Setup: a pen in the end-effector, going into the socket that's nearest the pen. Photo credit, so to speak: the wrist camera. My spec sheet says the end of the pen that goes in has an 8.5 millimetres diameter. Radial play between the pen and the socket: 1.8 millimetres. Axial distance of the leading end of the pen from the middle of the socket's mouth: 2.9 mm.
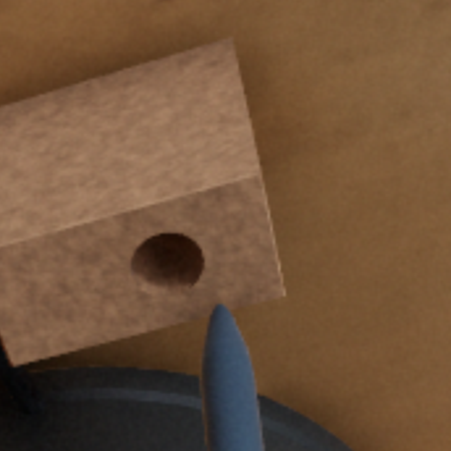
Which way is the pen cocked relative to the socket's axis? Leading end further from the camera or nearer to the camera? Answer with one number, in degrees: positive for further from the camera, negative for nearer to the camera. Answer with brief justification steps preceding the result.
If it were straight, the pen would be seen about 36° from end-on
It's seen about 37° from end-on
Its tail end leans 37 - 36 = 1° further from the camera, so its leading end points nearer to the camera
Answer: -1
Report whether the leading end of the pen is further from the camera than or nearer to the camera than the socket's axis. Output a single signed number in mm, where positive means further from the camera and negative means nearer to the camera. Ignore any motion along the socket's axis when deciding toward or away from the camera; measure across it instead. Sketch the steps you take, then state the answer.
Leading end at (219, 308), socket at (167, 265)
Gap along the axis ≈ 2.9 mm
Pushed straight in, it lands at (217, 297)
Its miss has a component of 41.0 px further from the camera
Scale that way ≈ 5.09 px/mm
Offset = 41.0 / 5.09 = 8.1 mm
Answer: 8.1
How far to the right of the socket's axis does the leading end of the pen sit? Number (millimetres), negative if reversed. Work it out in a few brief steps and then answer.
Leading end at (219, 308), socket at (167, 265)
Gap along the axis ≈ 2.9 mm
Pushed straight in, it lands at (217, 297)
Its miss has a component of 45.7 px to the right
Scale that way ≈ 6.06 px/mm
Offset = 45.7 / 6.06 = 7.5 mm
Answer: 7.5
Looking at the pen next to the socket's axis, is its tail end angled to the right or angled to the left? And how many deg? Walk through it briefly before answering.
Leading end at (219, 308)
30 mm back along its center line: (233, 428)
If it were straight, that would be at (238, 425)
The difference has a component of 6.1 px to the left
At about 6.58 px/mm, that's 6.1 / 6.58 = 0.9 mm
Its tail end leans asin(0.9 / 30) = 2° that way, so its leading end points to the right
Answer: 2° left
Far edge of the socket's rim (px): (172, 296)
